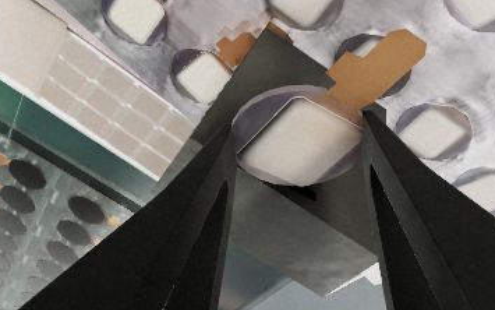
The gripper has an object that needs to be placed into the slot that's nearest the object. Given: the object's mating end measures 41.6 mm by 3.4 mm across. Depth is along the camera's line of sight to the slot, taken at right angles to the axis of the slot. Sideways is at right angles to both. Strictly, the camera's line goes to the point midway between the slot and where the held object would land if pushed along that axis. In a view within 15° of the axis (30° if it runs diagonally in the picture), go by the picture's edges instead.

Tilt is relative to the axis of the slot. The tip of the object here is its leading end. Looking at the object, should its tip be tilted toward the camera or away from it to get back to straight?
away

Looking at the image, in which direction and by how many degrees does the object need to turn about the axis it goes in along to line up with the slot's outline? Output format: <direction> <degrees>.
clockwise 14

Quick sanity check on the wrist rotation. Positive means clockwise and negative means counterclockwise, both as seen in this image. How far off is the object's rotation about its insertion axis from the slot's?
-14°

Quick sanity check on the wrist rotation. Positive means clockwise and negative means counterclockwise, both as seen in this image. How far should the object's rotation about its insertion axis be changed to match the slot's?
14°

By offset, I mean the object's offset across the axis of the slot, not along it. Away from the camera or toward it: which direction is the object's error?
Toward the camera.

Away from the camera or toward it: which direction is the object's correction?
Away from the camera.

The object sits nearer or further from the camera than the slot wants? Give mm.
Nearer, 11.8 mm.
